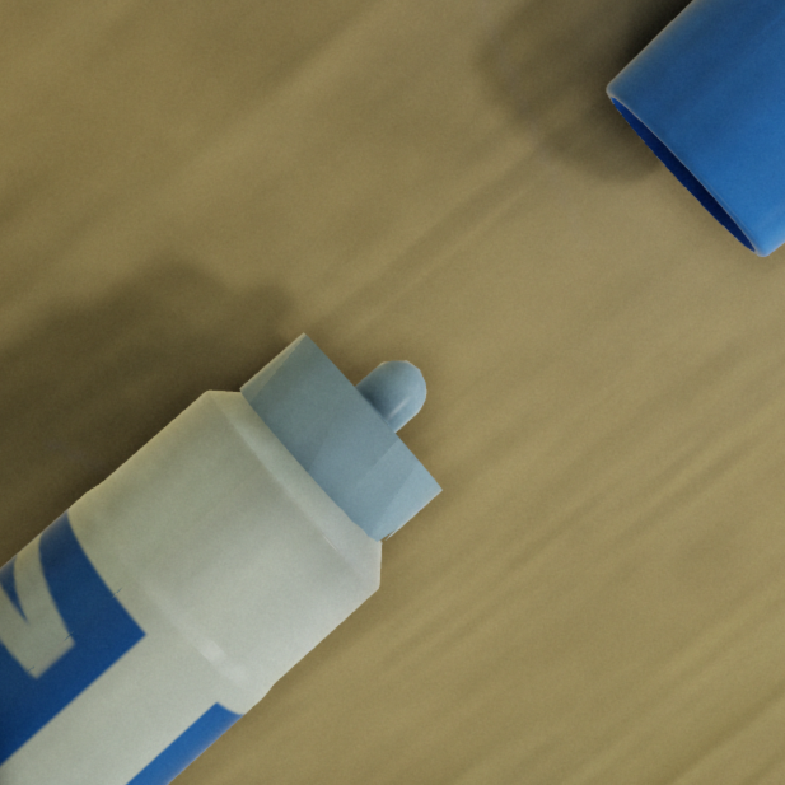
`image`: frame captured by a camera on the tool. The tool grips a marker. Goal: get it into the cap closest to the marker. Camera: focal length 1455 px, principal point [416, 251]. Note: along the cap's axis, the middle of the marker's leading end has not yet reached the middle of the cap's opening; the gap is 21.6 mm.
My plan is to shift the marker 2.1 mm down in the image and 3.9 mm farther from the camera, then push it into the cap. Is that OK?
No. Swing the marker's back end 12 degrees farther from the camera, pivoting on its leading end. Then make that move, and push it straight in.

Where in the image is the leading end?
[419, 369]

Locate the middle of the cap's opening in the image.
[683, 173]

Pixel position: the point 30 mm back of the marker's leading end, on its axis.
[66, 683]

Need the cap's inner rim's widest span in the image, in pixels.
209 px

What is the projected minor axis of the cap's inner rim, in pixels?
15 px

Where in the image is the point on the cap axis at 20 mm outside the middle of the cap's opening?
[462, 371]

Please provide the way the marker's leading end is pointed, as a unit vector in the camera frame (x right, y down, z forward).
[0.75, -0.66, 0.11]

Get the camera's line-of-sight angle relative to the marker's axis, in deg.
86 degrees

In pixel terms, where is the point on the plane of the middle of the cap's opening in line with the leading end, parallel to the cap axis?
[664, 147]
